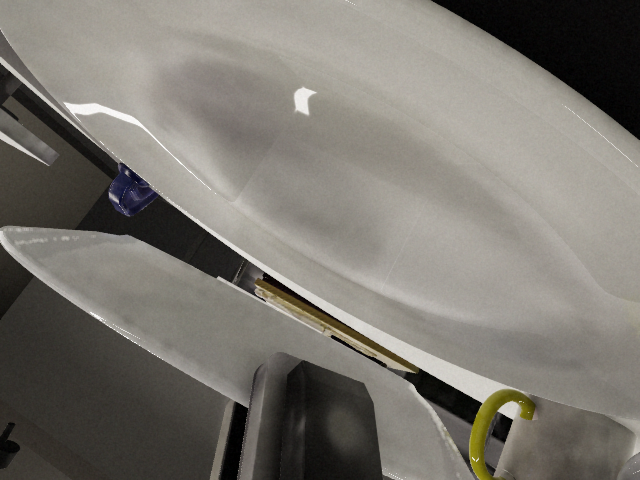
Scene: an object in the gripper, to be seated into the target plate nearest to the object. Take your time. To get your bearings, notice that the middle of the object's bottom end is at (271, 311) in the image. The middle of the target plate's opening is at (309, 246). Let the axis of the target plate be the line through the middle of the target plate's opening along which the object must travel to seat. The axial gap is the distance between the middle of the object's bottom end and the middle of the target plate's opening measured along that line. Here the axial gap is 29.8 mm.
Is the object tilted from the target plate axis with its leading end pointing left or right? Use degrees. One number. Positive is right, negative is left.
-1.5
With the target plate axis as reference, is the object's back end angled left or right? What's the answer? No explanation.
right
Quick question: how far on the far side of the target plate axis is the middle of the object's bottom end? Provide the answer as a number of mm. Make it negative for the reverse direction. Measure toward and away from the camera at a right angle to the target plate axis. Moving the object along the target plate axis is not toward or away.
+17
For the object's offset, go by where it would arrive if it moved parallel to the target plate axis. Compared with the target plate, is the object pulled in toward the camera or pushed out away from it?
Pushed out
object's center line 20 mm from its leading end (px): (248, 354)
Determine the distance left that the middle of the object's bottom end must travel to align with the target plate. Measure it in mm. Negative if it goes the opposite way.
0
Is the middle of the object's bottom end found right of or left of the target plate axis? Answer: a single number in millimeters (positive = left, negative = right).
0
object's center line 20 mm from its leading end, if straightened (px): (247, 353)
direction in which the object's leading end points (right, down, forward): [0.45, -0.86, 0.24]
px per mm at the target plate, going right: 2.4
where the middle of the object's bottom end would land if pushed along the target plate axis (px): (304, 253)
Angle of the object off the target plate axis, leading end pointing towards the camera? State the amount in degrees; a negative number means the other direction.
+0.8
